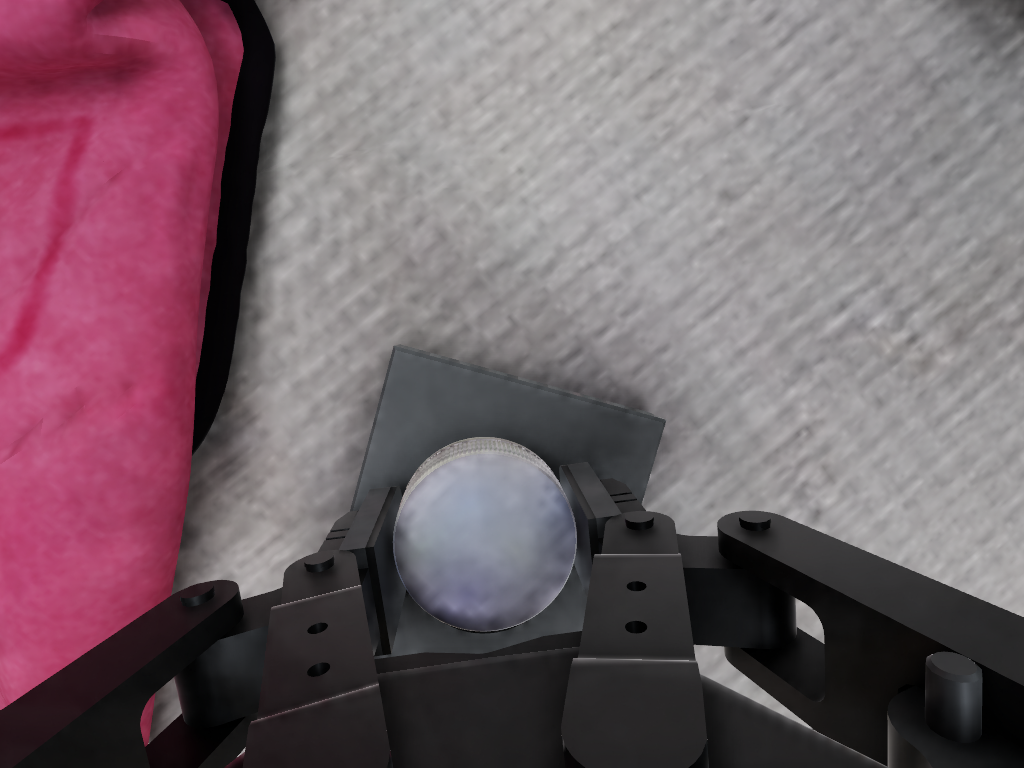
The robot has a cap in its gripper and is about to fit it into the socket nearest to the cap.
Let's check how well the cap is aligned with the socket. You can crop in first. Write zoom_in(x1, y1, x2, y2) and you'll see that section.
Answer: zoom_in(270, 338, 700, 768)
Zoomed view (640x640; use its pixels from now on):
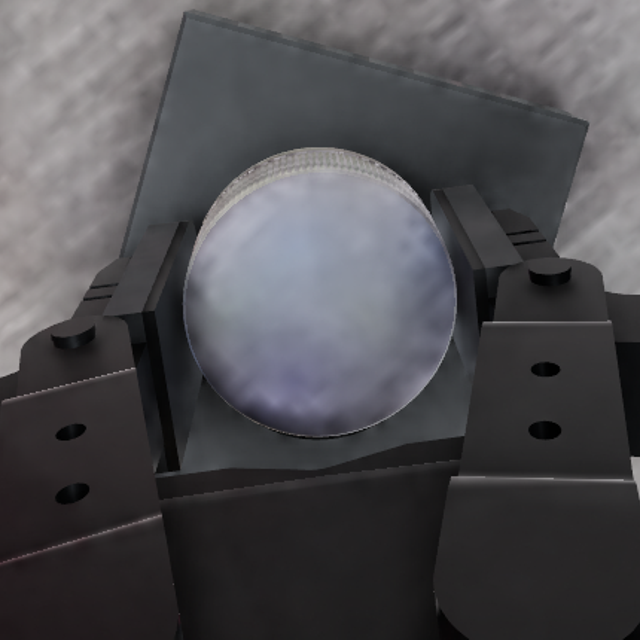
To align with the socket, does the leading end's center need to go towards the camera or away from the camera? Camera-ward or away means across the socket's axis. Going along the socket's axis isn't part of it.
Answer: away
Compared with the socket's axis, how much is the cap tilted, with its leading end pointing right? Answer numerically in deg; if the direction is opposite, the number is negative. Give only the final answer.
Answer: 1
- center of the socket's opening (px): x=322, y=327
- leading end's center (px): x=318, y=270
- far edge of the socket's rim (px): x=335, y=438
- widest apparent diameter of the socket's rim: 234 px
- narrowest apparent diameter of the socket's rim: 224 px
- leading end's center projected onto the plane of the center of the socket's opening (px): x=315, y=248
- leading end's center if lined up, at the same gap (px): x=325, y=355
